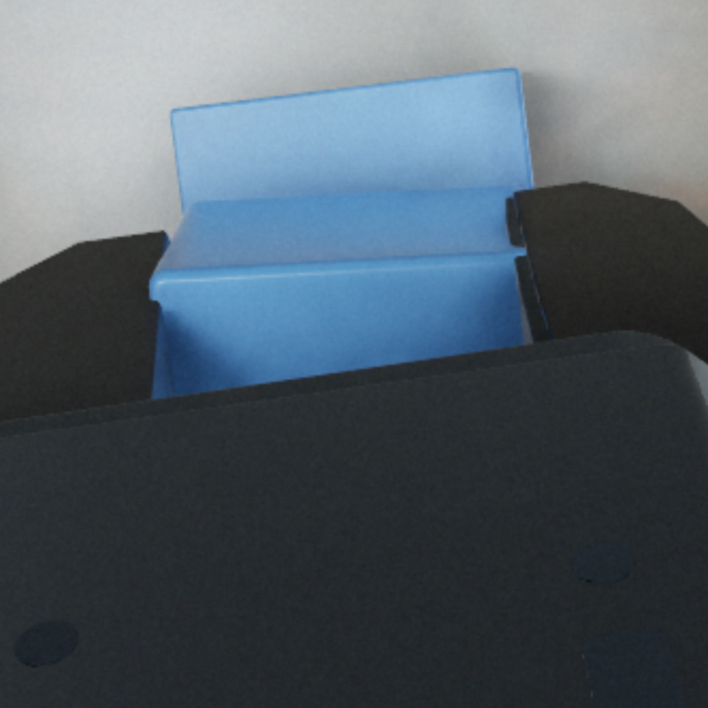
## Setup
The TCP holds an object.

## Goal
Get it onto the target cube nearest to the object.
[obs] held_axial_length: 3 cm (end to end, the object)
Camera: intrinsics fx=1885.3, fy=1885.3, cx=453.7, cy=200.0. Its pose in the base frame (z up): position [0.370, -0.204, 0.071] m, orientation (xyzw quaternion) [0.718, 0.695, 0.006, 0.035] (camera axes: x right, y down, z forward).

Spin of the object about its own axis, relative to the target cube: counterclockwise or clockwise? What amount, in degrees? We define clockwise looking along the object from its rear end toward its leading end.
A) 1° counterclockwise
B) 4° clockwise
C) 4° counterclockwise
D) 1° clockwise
B
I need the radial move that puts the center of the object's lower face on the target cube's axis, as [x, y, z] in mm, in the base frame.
[-7.6, 0.0, 0.0]
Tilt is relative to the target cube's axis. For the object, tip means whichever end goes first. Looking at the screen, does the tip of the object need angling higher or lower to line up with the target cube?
Lower
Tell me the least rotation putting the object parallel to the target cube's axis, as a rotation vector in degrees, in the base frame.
[5, -5, 0]
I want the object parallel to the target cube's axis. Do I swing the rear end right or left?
left
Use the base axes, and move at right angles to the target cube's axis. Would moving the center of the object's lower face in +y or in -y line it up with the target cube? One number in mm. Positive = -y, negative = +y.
0.0
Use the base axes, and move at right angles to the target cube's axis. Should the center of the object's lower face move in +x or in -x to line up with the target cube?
-x
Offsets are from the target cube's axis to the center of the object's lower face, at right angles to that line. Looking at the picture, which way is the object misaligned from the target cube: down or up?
Down
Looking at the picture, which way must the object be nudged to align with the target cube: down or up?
Up
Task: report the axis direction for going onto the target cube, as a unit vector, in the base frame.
[0.00, 0.00, -1.00]
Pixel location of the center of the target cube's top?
[365, 268]
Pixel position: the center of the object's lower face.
[364, 365]
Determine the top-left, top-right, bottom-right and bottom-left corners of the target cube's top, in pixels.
[166, 107], [520, 64], [563, 428], [213, 467]
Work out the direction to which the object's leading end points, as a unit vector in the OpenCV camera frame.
[-0.06, -0.15, 0.99]
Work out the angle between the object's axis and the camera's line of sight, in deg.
14°
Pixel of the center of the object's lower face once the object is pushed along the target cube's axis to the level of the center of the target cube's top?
[367, 360]
